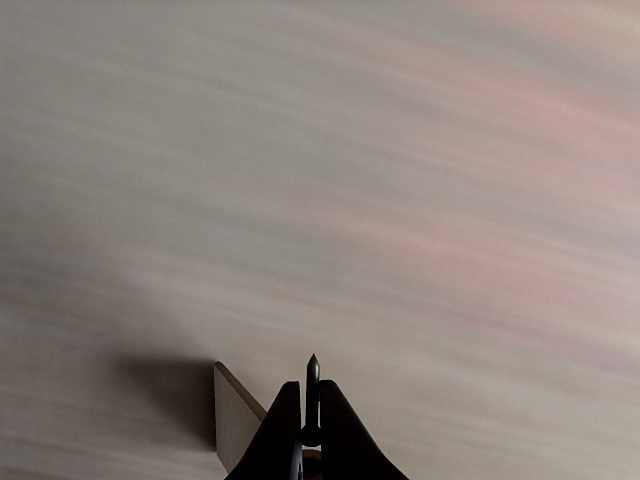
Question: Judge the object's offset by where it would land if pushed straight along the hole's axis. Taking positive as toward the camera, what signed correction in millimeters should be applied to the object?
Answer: -1.9 mm
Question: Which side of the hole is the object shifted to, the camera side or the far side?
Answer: The camera side, 1.9 mm.
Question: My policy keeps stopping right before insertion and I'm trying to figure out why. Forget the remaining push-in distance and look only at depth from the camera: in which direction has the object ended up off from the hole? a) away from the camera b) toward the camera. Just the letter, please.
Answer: b
